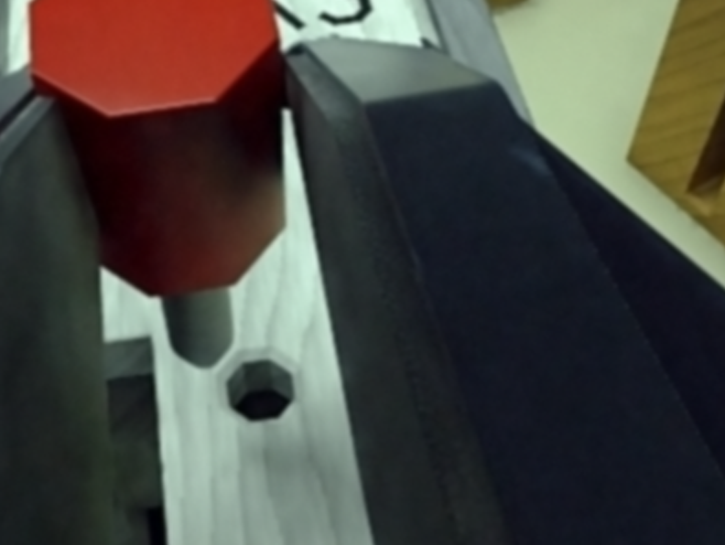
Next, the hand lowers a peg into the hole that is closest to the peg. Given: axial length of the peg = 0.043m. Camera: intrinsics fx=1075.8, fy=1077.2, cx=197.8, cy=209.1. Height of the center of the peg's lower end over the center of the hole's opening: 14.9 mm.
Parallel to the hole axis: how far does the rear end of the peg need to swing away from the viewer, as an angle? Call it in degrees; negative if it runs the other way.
1
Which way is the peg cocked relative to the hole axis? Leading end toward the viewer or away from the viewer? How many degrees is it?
1 deg away
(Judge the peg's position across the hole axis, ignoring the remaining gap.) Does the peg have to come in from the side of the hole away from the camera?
No
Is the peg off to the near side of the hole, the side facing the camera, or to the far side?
near
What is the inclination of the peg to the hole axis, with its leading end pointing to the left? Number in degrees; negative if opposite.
1
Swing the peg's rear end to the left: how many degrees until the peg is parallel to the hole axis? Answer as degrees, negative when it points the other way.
1
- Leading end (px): [204, 355]
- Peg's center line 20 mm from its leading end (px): [185, 232]
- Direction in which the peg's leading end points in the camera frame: [0.08, 0.59, 0.81]
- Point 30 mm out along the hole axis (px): [239, 216]
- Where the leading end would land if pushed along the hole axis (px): [218, 426]
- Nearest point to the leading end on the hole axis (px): [250, 311]
